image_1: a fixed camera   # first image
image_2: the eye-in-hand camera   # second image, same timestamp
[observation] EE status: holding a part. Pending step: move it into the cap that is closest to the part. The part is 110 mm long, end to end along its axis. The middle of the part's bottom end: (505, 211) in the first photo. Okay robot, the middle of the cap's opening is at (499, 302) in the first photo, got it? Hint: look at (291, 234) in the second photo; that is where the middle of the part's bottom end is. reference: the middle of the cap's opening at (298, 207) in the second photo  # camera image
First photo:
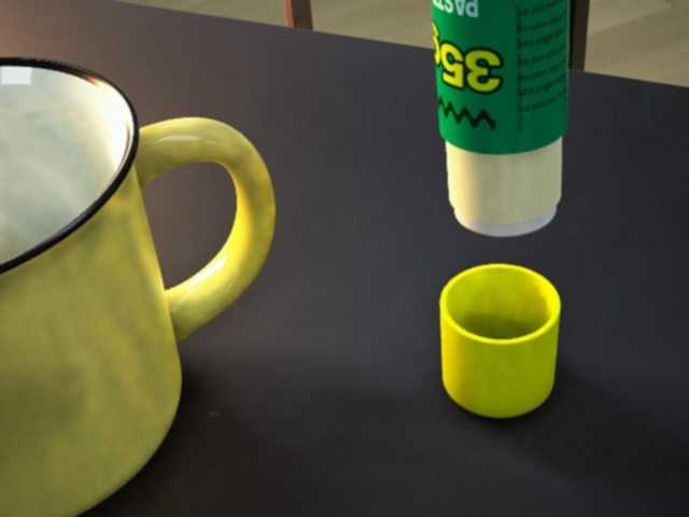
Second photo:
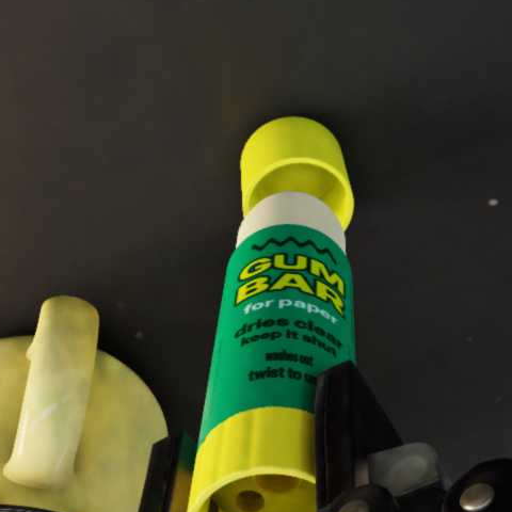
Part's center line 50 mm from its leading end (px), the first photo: (500, 16)
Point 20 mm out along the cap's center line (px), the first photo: (501, 241)
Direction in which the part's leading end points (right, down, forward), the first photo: [0.11, 0.83, 0.54]
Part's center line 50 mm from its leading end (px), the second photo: (285, 341)
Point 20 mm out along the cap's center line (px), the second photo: (304, 245)
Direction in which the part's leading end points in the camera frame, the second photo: [0.03, -0.48, 0.88]
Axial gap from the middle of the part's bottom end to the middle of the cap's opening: 24 mm
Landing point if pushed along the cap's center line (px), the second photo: (285, 189)
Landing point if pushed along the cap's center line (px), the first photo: (503, 285)

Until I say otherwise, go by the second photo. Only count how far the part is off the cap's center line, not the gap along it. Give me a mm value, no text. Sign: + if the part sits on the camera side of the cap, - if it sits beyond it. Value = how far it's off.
6

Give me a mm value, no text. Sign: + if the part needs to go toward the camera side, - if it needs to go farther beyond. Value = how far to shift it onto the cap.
-6

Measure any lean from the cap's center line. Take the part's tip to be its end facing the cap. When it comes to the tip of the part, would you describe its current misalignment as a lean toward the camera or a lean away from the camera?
Away

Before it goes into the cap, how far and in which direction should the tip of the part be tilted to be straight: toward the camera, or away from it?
4° toward the camera

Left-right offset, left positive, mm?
3 mm

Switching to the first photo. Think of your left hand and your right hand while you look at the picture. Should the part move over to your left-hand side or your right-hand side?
It should move over to the left-hand side.

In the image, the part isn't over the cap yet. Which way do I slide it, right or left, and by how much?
Left, 1 mm
